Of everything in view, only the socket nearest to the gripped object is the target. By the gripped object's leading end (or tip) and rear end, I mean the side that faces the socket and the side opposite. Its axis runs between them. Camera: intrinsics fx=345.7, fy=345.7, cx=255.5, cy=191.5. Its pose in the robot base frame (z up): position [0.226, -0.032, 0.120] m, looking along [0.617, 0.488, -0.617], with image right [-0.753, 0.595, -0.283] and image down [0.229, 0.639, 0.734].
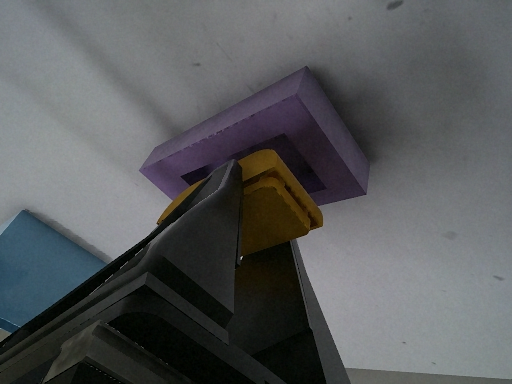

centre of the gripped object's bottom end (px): (244, 194)
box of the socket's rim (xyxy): [179, 132, 327, 216]
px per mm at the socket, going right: 2.2
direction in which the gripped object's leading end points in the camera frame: [0.20, -0.64, 0.74]
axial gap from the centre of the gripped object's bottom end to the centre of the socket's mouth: 8.7 mm
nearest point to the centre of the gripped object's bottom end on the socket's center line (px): (242, 195)
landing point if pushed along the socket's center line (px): (250, 180)

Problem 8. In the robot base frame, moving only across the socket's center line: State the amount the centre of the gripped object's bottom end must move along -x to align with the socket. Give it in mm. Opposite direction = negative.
-1.6

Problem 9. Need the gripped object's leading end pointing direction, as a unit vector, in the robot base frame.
[0.16, 0.07, -0.98]

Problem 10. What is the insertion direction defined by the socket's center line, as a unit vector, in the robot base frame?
[0.00, 0.00, -1.00]

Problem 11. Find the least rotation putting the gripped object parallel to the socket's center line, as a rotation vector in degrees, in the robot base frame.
[-4, 9, 0]

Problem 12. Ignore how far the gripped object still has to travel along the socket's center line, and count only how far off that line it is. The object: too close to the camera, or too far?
Too close

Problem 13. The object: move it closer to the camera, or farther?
Farther

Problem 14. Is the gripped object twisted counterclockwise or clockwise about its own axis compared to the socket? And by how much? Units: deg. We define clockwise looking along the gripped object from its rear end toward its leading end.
0.9° counterclockwise

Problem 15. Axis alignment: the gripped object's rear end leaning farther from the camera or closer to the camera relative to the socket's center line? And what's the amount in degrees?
9.8° closer

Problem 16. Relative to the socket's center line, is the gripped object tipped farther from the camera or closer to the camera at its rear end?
closer

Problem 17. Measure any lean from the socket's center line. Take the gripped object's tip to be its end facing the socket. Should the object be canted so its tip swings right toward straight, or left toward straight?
Right
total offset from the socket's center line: 1.6 mm
